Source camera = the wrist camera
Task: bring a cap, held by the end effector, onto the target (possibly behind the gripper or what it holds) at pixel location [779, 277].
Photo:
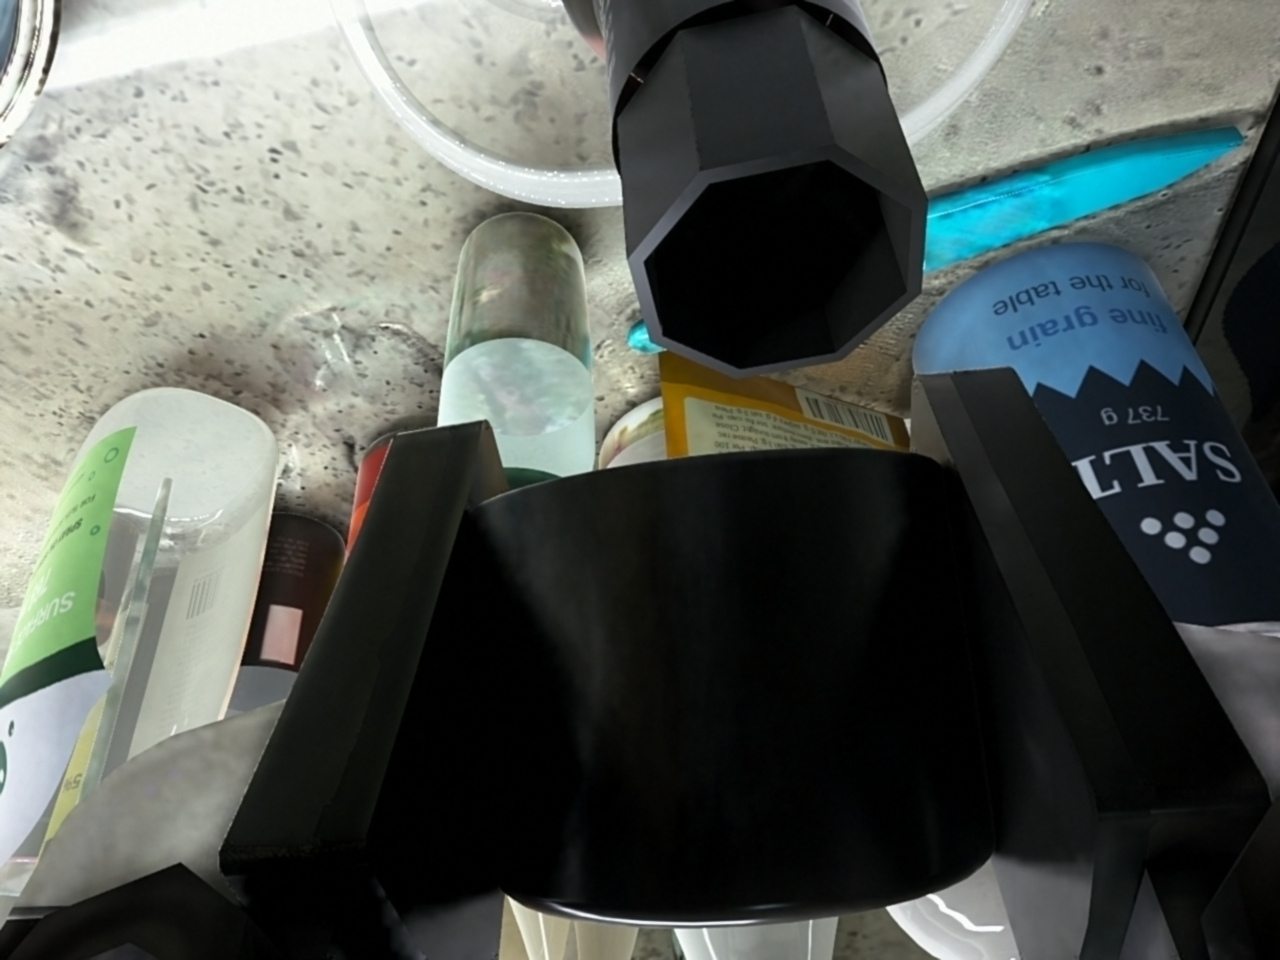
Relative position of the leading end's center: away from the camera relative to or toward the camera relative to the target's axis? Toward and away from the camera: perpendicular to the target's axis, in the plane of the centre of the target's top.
Toward
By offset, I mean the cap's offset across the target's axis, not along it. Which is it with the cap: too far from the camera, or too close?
Too close to the camera, 6 mm.
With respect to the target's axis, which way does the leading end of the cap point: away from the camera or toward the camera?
Toward
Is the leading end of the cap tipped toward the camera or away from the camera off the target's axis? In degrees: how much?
24° toward
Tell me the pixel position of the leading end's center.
[698, 500]
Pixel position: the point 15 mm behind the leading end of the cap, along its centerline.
[720, 710]
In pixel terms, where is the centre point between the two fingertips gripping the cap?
[705, 497]
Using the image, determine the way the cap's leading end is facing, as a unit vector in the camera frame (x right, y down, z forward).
[-0.09, -0.98, 0.19]
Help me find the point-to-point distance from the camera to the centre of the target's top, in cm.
9.0 cm
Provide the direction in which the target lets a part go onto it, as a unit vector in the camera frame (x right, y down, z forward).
[-0.06, -0.82, 0.57]
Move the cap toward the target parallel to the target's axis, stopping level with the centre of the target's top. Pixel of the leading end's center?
[670, 247]
